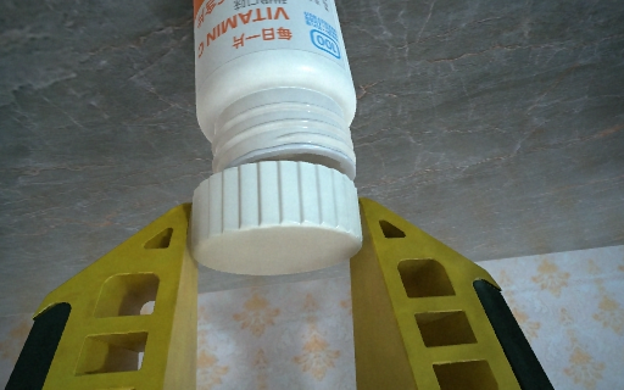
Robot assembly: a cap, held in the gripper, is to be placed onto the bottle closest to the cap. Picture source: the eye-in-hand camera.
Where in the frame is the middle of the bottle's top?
(287, 184)
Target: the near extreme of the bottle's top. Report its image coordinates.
(283, 148)
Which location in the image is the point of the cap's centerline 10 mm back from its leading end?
(278, 236)
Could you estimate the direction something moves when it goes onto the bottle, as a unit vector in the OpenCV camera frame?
[-0.14, -0.90, 0.41]
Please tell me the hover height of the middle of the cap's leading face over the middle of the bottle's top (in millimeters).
3
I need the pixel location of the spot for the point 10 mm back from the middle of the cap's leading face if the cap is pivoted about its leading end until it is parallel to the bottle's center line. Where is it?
(280, 236)
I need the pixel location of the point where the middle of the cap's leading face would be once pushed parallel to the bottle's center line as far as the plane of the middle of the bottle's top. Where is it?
(275, 191)
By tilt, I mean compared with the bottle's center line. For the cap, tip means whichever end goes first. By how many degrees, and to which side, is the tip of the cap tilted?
4° to the right
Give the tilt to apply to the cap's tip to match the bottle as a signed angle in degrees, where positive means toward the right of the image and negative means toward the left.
-4°
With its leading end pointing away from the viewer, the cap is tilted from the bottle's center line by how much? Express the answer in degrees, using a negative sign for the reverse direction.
0
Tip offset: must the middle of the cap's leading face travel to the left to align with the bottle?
No
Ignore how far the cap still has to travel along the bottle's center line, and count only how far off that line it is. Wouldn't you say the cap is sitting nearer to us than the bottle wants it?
No
